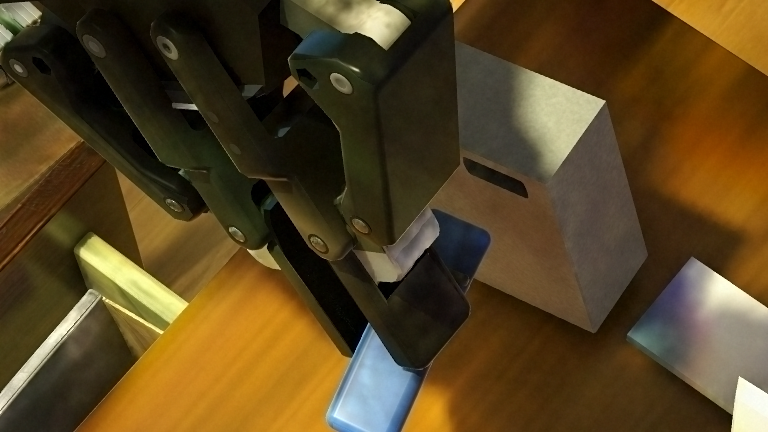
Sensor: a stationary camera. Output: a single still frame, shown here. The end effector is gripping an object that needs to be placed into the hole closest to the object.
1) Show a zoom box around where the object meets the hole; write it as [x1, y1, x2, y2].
[220, 22, 630, 432]
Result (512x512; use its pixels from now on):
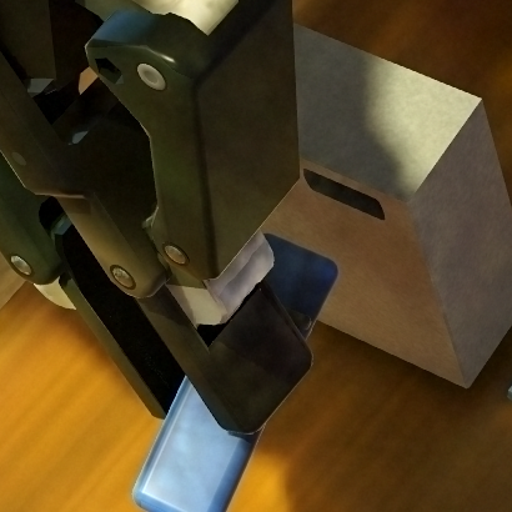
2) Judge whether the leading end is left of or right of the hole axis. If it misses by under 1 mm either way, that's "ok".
ok
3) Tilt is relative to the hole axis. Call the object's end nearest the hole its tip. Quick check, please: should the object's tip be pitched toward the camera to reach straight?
No
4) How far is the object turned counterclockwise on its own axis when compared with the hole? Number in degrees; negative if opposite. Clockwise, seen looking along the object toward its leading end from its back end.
-15
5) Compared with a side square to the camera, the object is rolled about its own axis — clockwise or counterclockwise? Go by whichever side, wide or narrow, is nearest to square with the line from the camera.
counterclockwise
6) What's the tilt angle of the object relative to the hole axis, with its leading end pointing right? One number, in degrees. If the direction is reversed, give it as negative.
-9
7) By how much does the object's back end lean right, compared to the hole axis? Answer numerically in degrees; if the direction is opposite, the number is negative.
9
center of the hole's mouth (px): x=343, y=194
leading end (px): x=302, y=247
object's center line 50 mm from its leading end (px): x=183, y=483
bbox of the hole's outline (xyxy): [300, 166, 387, 222]
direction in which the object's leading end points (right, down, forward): [0.44, -0.86, 0.26]
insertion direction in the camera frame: [0.56, -0.75, 0.35]
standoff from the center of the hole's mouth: 13.6 mm
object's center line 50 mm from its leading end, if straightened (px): x=151, y=456
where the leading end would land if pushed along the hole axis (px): x=341, y=193
